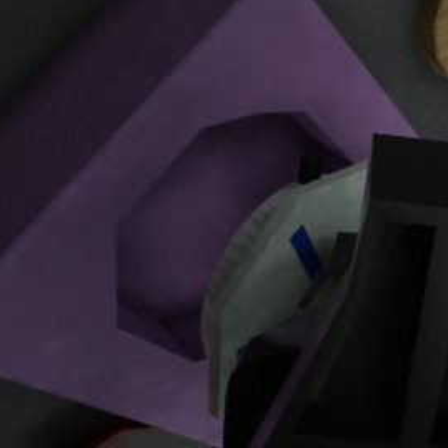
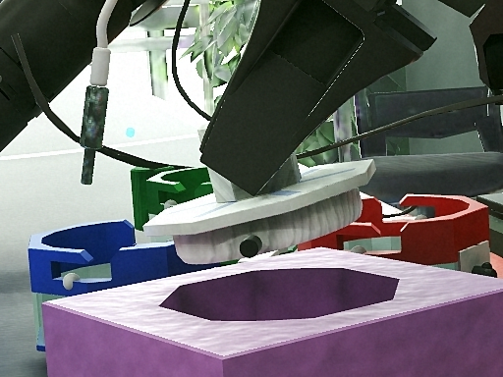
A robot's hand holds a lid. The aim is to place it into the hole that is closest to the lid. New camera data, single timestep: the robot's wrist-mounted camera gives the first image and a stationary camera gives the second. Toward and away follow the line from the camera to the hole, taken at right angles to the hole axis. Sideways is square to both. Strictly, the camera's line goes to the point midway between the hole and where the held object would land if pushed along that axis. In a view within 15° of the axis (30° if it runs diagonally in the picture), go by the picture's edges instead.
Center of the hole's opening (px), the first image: (248, 239)
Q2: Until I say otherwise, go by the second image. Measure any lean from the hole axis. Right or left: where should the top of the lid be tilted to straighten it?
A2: right
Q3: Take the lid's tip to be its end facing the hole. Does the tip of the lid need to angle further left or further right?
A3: Further left
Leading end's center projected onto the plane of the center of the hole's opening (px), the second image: (275, 290)
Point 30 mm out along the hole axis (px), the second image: (275, 204)
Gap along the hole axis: 18.4 mm
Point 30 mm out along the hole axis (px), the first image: (306, 291)
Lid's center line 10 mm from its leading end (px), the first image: (314, 291)
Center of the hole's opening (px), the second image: (281, 292)
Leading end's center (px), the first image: (289, 276)
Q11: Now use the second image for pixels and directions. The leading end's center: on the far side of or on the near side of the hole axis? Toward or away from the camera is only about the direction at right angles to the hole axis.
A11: Far side
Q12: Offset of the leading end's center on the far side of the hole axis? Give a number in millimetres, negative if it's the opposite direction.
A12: +3.3
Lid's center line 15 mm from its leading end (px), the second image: (260, 194)
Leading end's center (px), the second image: (272, 237)
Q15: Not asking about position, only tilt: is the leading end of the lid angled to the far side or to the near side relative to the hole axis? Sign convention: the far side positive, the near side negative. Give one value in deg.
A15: -1
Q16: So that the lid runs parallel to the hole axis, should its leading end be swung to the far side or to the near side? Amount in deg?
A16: Far side, 1 deg
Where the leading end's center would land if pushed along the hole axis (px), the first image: (254, 245)
